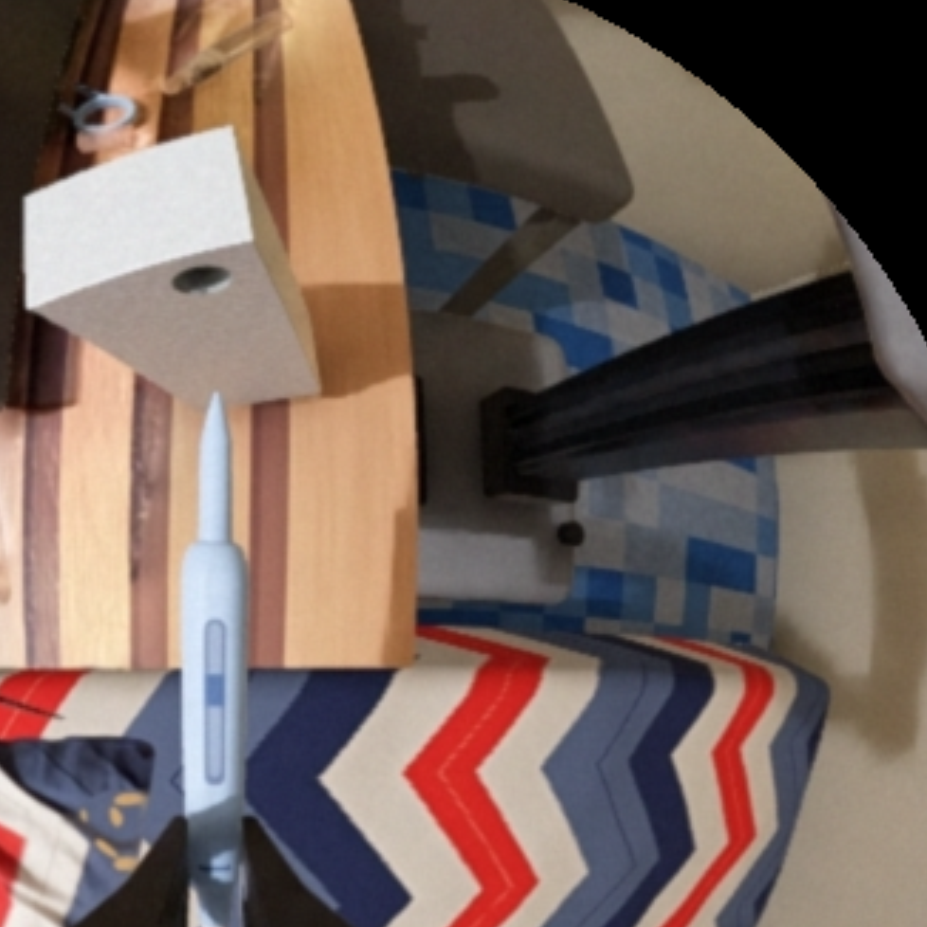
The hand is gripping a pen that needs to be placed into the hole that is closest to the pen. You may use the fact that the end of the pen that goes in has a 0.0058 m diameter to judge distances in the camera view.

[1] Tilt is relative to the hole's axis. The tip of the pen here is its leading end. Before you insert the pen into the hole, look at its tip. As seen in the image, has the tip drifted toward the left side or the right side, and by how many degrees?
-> The right side, 7 degrees

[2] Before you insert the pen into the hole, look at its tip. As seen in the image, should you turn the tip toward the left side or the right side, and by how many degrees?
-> The left side, 7 degrees

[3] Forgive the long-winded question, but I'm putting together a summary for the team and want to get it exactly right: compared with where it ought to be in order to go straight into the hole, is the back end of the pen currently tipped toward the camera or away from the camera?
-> Away

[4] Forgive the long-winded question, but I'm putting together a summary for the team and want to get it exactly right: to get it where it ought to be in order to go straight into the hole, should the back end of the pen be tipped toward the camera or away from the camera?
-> Toward
